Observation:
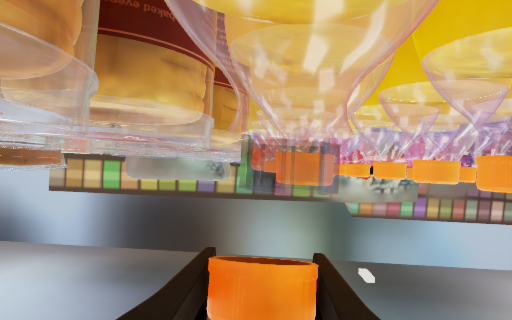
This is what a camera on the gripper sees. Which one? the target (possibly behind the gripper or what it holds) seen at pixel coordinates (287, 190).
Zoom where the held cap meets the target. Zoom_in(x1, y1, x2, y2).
zoom_in(130, 80, 370, 320)
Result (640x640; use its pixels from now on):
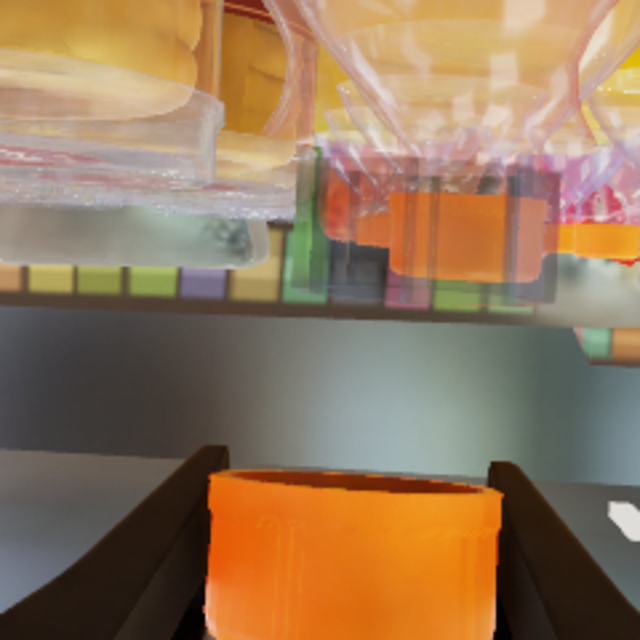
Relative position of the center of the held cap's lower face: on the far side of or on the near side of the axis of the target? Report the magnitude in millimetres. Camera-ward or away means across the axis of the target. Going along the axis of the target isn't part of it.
Can't tell exactly from this view: probably between 1.0 mm to the far side and 17.0 mm to the far side. A closer look or another angle would help.
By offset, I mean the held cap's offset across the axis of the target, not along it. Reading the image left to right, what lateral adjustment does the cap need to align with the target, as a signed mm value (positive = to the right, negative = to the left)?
+5.7 mm
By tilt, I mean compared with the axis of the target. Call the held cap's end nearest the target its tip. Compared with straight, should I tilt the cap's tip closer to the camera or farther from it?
Closer to the camera.
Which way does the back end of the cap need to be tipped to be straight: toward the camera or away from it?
The back end needs to be tipped away from the camera.
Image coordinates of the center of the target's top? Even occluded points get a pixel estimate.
(420, 295)
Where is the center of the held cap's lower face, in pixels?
(356, 481)
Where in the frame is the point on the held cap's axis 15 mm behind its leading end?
(348, 629)
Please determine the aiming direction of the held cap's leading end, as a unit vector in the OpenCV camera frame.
[0.06, -0.98, 0.21]
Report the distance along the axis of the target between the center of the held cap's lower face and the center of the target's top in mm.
21.0 mm
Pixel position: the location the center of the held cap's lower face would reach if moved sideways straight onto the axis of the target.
(409, 507)
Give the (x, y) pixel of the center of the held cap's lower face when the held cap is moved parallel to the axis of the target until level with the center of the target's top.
(365, 287)
